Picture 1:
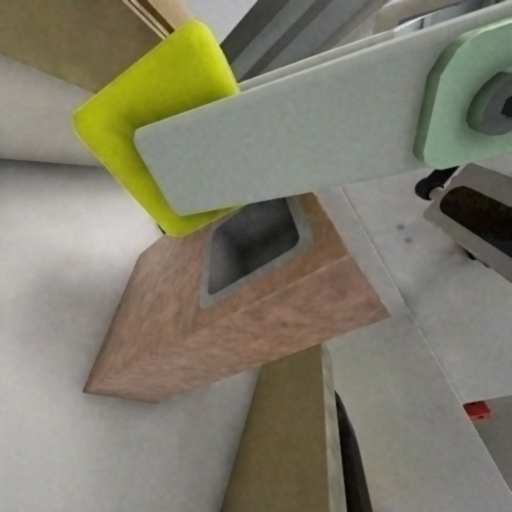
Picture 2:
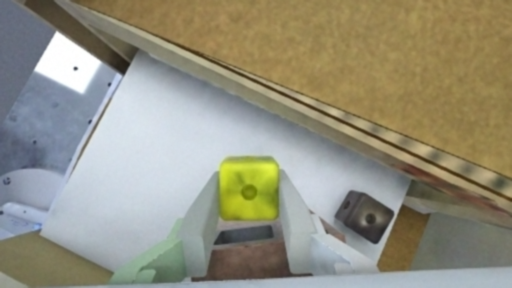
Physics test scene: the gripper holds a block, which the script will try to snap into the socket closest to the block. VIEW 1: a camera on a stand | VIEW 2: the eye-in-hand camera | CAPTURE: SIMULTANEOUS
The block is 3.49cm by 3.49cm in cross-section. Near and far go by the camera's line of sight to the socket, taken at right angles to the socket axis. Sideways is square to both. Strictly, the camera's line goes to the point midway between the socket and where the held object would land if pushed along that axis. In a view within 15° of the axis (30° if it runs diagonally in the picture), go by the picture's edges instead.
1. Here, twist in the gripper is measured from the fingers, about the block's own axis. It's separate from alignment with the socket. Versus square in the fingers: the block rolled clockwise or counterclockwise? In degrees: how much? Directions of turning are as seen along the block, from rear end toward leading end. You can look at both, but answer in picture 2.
counterclockwise, 2°
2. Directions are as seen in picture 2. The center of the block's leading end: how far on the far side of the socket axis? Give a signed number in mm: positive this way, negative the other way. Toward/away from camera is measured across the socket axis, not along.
-4.3
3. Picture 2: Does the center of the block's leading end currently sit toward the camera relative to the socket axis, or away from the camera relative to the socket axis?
toward
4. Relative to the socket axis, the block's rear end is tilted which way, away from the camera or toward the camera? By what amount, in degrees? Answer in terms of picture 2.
toward, 11°
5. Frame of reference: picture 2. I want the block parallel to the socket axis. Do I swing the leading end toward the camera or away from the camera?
toward
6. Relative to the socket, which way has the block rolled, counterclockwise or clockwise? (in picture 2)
counterclockwise
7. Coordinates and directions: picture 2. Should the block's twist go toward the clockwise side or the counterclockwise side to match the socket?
clockwise
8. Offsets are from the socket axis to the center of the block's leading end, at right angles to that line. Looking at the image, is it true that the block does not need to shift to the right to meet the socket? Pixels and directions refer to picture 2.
Yes
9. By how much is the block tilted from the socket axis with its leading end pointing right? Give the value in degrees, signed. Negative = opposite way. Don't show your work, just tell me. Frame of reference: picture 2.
-6
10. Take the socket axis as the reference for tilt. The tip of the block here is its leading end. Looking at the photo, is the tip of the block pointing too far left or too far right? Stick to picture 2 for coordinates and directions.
It's pointing too far left.
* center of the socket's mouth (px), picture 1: (246, 235)
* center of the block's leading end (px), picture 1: (227, 195)
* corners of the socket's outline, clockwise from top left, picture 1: (212, 231), (279, 181), (301, 242), (206, 298)
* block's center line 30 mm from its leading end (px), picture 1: (164, 96)
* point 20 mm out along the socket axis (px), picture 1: (205, 197)
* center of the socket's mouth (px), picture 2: (244, 234)
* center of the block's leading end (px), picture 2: (249, 211)
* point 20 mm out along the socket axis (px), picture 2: (241, 203)
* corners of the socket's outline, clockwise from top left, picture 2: (221, 230), (271, 224), (274, 238), (212, 245)
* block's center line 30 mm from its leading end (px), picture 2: (249, 166)
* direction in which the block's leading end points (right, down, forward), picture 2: [-0.01, 1.00, 0.08]
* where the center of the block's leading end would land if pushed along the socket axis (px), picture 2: (251, 234)
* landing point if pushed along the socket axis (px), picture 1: (253, 222)
